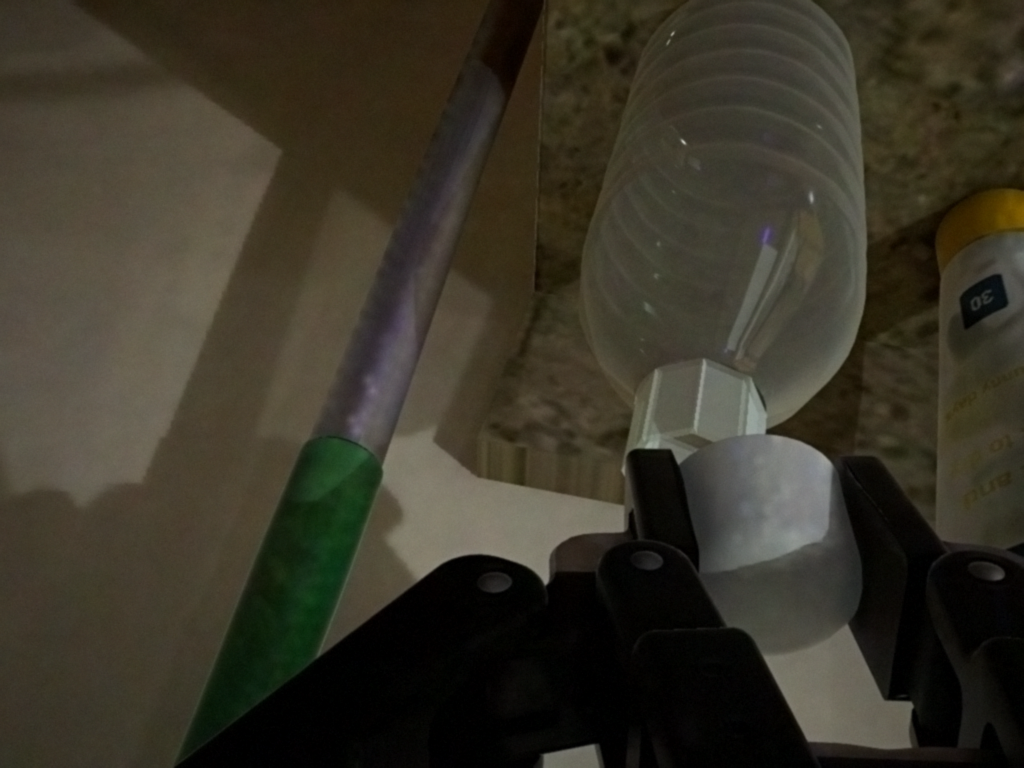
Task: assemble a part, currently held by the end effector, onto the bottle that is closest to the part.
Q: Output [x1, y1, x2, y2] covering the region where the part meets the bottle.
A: [494, 238, 1024, 768]
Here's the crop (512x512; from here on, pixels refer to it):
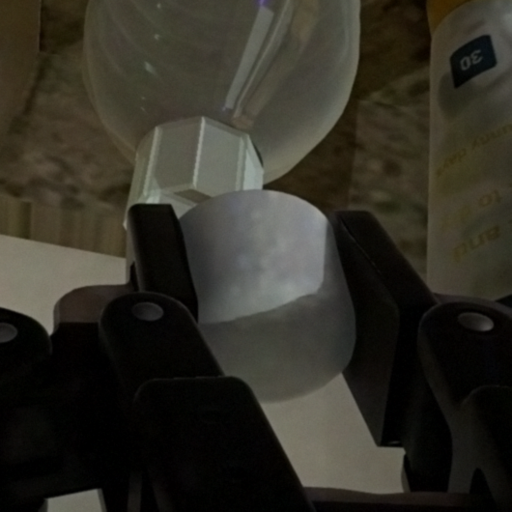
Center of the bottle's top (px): (189, 232)
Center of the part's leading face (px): (248, 252)
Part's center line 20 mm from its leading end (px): (265, 345)
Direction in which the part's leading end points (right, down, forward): [0.05, -0.62, 0.78]
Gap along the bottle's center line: 5 mm
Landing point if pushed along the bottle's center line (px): (249, 230)
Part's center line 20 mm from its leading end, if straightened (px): (240, 346)
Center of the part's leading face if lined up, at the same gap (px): (186, 253)

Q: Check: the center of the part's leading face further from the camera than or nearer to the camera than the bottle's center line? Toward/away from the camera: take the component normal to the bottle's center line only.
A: Nearer

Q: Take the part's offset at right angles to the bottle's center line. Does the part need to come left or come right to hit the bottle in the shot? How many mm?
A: Left, 10 mm

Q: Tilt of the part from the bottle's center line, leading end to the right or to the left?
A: Left

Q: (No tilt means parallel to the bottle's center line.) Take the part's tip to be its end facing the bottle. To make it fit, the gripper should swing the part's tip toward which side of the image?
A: Right

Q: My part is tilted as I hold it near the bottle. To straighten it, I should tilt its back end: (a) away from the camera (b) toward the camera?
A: a

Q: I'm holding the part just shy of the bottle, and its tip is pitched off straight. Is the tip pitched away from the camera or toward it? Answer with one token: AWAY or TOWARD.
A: AWAY
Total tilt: 11°
